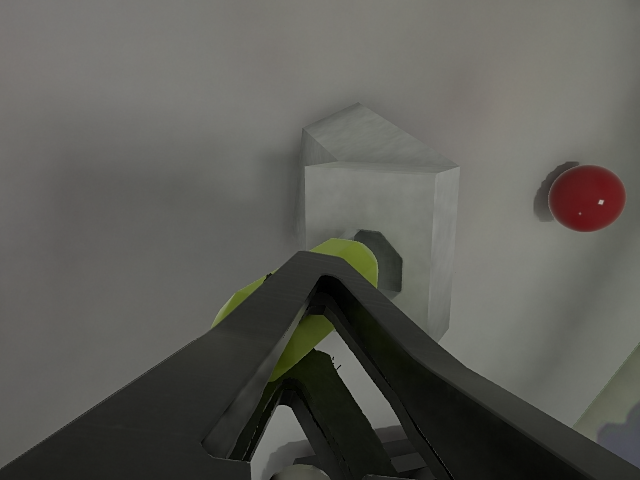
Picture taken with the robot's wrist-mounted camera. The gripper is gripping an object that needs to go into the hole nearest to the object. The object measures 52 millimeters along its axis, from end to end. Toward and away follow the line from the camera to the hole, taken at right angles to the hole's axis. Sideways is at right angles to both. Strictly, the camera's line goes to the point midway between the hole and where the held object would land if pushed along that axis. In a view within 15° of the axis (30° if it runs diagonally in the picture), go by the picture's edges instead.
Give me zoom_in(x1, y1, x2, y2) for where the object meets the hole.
zoom_in(290, 140, 480, 330)
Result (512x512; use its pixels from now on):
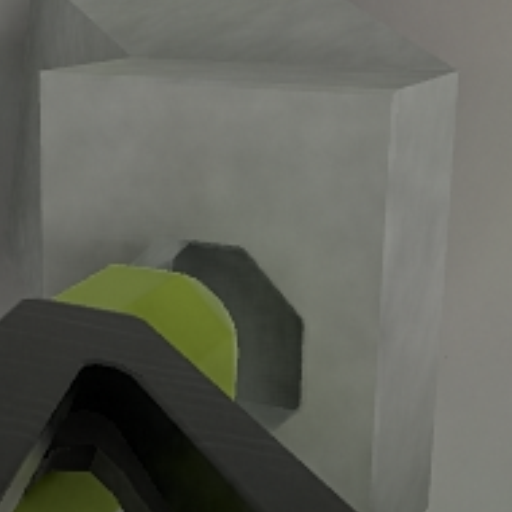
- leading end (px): (180, 333)
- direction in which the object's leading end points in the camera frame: [0.52, -0.29, 0.80]
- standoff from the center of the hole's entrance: 1.2 mm
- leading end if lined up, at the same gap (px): (193, 351)
